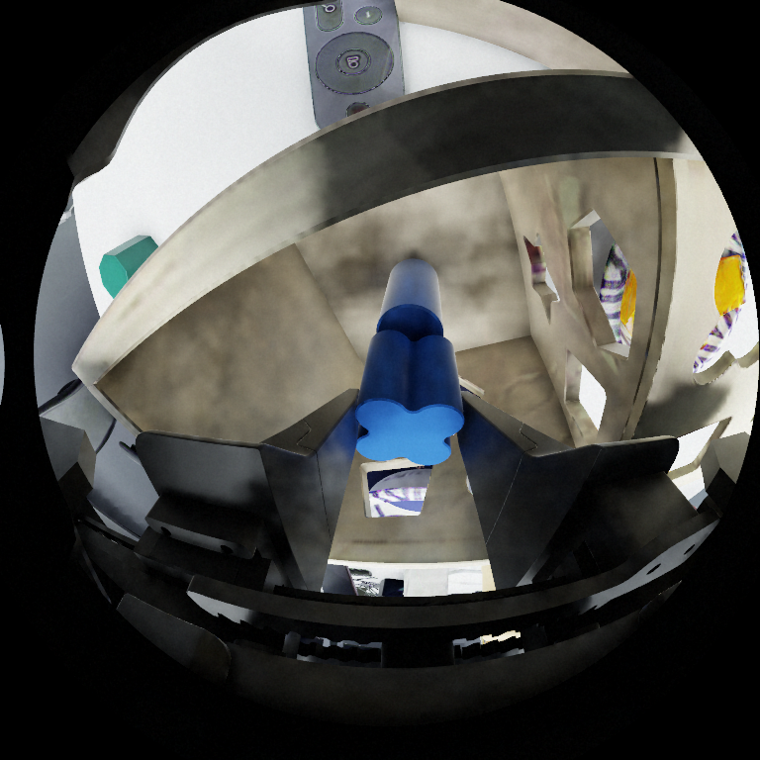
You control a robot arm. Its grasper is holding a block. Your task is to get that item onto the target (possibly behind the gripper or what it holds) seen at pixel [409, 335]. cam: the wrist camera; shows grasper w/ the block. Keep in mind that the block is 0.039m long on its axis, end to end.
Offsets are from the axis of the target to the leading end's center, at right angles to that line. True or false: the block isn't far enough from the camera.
False
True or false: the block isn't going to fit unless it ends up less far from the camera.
True
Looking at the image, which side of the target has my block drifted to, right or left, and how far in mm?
Right, 0.9 mm
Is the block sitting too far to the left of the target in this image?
No
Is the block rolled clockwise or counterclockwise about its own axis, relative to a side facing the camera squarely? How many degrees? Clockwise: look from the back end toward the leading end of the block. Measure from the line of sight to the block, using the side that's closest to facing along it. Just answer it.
clockwise, 6°
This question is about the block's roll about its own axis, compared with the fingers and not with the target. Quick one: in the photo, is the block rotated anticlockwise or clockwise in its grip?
It's rotated clockwise in its grip.
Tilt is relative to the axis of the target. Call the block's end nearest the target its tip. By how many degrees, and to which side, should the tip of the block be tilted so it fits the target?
2° to the right
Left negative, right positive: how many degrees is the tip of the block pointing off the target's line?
-2°
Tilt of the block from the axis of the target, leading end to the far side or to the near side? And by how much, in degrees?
0°
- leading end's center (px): (409, 365)
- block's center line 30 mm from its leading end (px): (407, 417)
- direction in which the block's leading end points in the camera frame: [0.10, -0.68, 0.73]
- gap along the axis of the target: 3.5 mm
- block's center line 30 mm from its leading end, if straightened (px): (405, 417)
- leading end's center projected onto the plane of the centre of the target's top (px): (409, 360)
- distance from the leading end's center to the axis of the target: 14.1 mm
